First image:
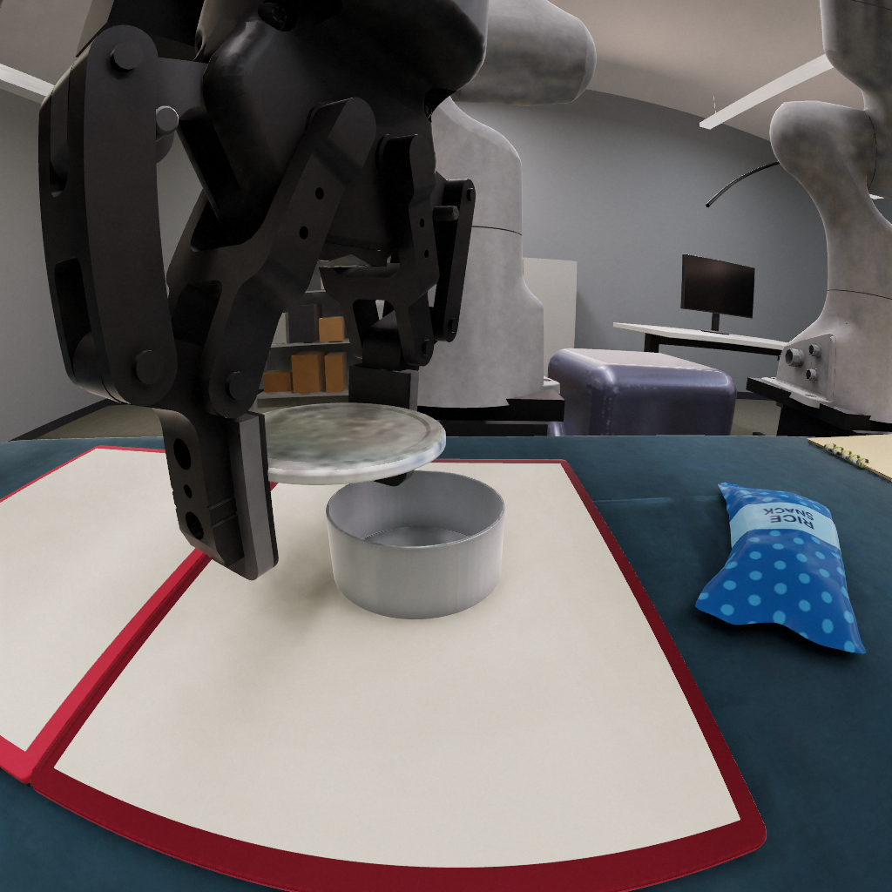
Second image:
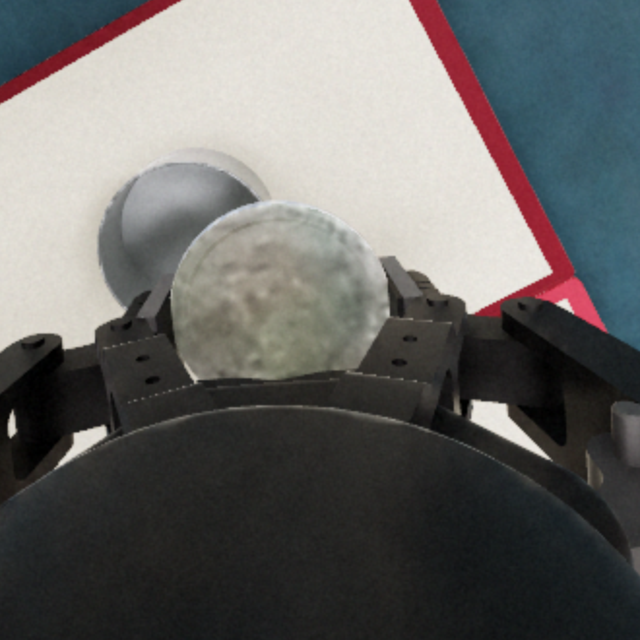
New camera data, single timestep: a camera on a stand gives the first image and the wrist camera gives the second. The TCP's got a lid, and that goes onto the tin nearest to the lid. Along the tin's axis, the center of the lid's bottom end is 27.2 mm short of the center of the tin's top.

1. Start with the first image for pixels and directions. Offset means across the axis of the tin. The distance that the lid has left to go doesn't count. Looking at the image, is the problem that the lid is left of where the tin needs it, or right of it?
It's left of it.
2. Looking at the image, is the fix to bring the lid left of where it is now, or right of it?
The fix is to bring it right.
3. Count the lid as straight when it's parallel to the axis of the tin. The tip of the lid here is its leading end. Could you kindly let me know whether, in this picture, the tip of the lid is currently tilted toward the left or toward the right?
The tip is tilted toward the left.
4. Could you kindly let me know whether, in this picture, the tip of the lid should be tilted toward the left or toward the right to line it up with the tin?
The tip should be tilted toward the right.
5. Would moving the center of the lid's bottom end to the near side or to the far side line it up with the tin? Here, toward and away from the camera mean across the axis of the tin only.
far side
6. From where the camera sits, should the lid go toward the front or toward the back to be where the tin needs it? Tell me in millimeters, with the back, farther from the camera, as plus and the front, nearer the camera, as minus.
+18 mm
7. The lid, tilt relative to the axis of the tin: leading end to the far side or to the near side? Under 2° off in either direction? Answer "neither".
neither
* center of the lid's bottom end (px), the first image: (333, 440)
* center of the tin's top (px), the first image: (415, 501)
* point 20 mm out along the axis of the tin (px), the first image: (413, 442)
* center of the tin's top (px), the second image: (187, 250)
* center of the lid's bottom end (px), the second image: (280, 307)
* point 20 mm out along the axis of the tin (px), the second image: (177, 275)
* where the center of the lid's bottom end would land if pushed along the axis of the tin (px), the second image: (278, 268)
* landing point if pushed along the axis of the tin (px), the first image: (341, 533)
